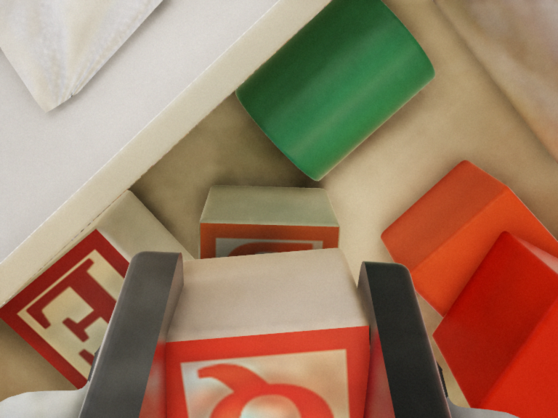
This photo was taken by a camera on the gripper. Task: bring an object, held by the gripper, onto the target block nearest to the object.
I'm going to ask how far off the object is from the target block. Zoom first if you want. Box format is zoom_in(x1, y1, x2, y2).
zoom_in(130, 100, 430, 400)
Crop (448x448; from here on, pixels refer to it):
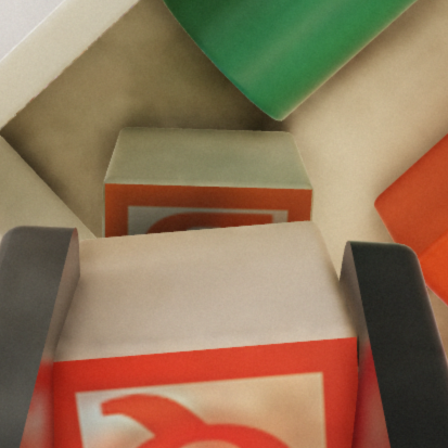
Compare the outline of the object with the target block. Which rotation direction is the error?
Counterclockwise
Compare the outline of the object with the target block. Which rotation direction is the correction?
Clockwise
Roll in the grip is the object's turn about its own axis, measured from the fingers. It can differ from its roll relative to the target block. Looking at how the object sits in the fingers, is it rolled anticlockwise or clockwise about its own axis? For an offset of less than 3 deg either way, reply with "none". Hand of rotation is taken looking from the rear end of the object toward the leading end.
Anticlockwise
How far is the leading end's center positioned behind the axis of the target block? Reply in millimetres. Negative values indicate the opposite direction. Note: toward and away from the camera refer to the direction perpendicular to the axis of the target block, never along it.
0.3
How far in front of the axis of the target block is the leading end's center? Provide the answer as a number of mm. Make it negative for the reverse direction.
-0.3
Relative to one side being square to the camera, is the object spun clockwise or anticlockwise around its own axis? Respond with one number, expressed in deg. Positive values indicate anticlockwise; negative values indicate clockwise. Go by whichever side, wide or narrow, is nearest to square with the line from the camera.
4
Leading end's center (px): (207, 338)
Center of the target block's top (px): (205, 281)
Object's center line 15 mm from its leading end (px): (208, 403)
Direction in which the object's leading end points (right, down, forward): [-0.02, -0.29, 0.96]
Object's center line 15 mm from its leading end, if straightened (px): (208, 404)
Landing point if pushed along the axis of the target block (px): (206, 283)
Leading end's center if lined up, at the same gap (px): (206, 336)
